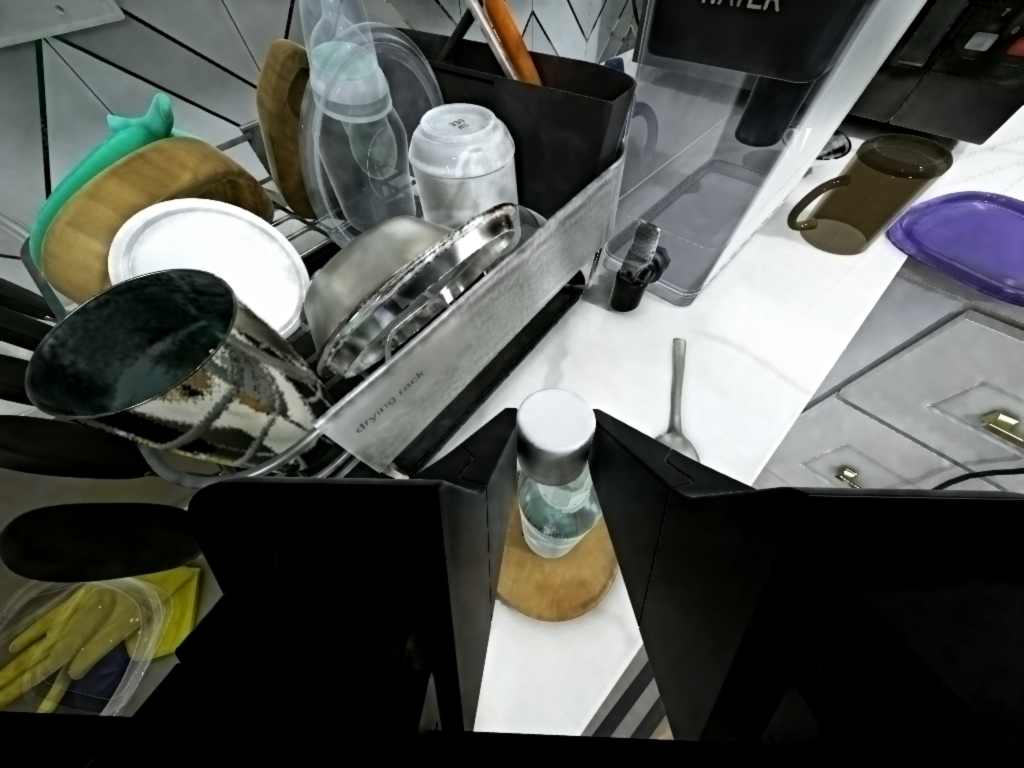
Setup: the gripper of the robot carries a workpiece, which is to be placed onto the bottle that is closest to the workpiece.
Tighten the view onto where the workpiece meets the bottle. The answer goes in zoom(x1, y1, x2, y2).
zoom(450, 370, 620, 540)
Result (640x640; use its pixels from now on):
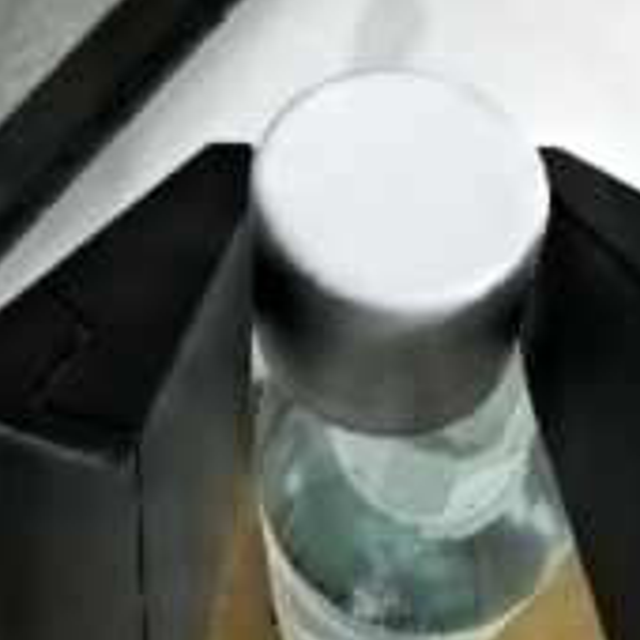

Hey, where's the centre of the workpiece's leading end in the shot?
(383, 315)

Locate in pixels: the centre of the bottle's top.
(447, 376)

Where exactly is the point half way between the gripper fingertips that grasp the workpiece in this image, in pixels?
(359, 202)

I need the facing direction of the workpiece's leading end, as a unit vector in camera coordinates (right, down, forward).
[0.04, 0.66, 0.75]

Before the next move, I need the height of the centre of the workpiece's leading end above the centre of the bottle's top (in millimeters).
4.2 mm

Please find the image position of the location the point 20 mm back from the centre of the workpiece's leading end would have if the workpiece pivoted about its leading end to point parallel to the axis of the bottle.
(397, 225)

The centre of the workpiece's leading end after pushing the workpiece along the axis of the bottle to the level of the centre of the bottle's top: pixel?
(380, 330)

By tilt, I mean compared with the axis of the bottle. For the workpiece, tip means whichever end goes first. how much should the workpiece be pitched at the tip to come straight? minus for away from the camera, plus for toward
-10.2°

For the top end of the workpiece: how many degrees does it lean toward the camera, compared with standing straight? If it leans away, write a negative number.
-10.2°

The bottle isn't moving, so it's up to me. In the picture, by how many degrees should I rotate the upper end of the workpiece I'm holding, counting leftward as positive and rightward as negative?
-2.3°

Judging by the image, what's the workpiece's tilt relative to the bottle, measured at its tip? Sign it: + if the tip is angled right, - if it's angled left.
2.3°

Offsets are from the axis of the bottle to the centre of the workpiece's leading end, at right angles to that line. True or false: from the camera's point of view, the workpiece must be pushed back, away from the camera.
False

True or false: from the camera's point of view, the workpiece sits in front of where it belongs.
False

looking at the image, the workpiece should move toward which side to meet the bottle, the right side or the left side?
the right side

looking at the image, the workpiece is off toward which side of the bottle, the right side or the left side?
the left side
